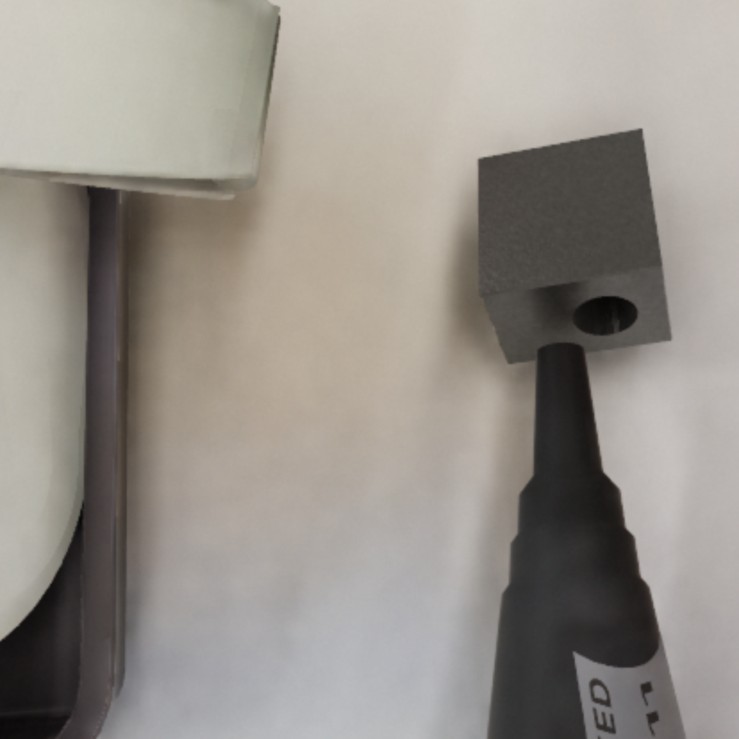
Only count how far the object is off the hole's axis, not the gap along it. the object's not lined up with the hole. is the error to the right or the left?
to the left
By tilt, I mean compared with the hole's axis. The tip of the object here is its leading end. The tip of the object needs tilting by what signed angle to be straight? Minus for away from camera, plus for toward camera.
-13.7°
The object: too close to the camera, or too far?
Too far
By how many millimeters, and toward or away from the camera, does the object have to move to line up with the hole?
2.8 mm toward the camera.
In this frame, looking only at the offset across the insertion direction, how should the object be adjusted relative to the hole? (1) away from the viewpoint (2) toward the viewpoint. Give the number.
2
